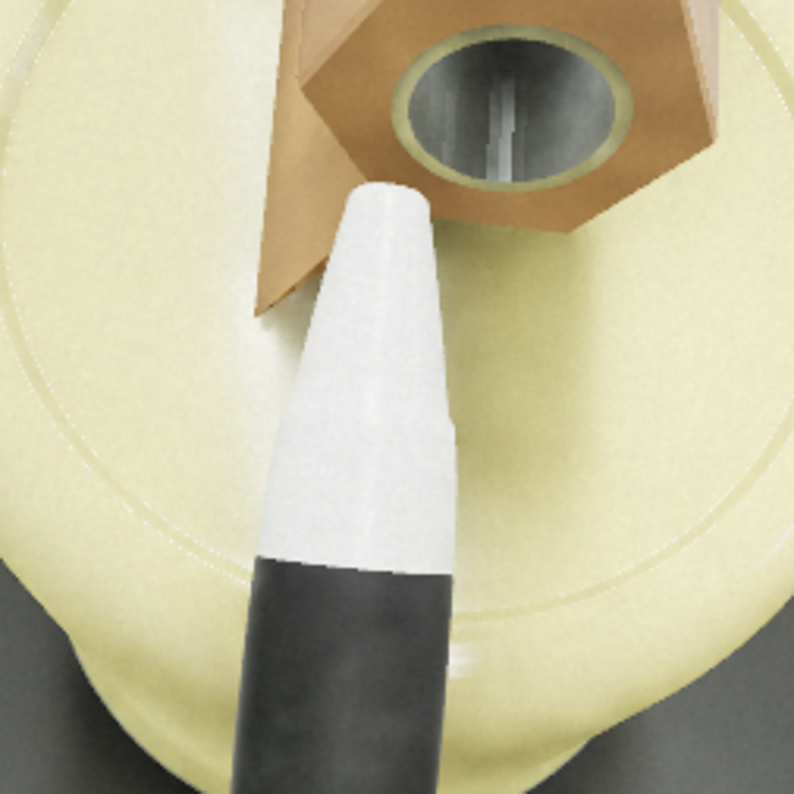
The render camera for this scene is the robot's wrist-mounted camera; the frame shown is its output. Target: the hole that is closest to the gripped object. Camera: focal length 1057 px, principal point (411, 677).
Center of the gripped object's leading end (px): (389, 195)
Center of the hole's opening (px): (510, 117)
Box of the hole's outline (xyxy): [407, 39, 615, 182]
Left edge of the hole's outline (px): (407, 111)
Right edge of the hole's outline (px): (613, 123)
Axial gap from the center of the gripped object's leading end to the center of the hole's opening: 6.9 mm
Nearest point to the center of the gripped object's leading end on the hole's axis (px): (504, 233)
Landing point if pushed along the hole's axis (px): (398, 73)
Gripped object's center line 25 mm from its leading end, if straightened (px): (353, 683)
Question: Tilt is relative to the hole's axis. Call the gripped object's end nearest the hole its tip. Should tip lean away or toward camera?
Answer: away
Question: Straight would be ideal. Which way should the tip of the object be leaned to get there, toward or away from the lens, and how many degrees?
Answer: Away from the lens, 17.6°
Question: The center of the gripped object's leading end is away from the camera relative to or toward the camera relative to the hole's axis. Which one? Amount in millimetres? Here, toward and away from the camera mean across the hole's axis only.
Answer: Toward, 2.7 mm
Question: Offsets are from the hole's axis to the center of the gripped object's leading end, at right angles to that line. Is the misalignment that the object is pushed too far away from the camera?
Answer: No
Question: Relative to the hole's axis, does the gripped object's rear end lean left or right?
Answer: Left
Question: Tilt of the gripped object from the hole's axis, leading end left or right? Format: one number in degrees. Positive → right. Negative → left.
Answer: 2.2
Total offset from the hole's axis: 6.6 mm
